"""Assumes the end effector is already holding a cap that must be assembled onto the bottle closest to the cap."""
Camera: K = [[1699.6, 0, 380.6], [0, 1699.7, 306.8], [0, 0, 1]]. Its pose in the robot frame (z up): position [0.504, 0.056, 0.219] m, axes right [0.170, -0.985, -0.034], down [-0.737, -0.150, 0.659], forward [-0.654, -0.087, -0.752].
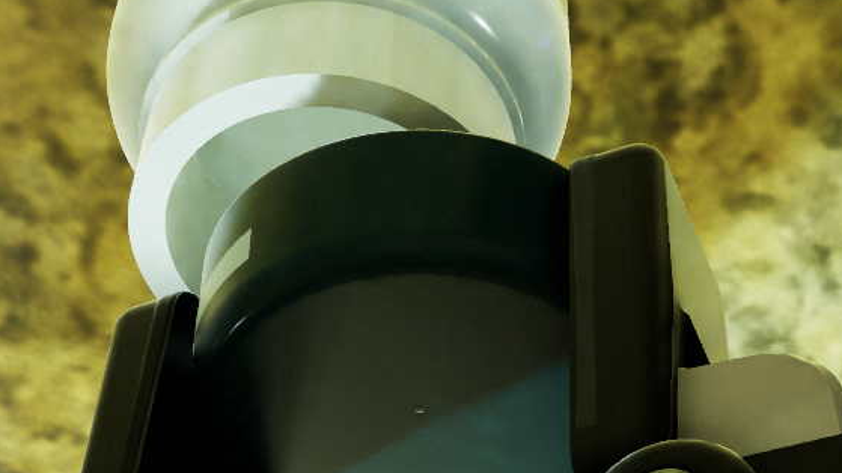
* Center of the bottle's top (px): (322, 238)
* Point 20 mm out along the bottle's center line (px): (309, 380)
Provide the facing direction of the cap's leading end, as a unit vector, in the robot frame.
[0.13, 0.04, -0.99]
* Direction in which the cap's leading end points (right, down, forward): [0.02, -0.75, 0.66]
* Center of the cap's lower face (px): (419, 285)
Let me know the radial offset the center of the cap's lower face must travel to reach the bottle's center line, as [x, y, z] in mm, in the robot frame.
[-2.6, 9.3, 0.0]
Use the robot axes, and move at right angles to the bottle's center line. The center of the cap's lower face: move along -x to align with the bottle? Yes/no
Yes
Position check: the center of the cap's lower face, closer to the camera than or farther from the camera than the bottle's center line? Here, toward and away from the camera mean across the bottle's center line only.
Closer
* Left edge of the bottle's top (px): (125, 226)
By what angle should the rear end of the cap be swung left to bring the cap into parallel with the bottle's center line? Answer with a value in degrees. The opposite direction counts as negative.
1
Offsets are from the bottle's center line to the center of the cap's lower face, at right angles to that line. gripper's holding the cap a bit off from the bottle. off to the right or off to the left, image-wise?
to the right
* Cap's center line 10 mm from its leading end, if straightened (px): (417, 358)
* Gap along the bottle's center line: 8 mm
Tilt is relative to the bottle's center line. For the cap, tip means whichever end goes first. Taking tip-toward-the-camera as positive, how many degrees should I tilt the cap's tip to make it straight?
-8 degrees
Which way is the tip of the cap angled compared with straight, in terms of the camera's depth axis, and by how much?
Toward the camera, 8°
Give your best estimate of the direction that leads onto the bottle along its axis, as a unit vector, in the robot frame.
[0.00, 0.00, -1.00]
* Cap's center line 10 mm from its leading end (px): (419, 368)
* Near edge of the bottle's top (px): (328, 72)
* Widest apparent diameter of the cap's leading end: 434 px
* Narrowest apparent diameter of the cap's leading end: 288 px
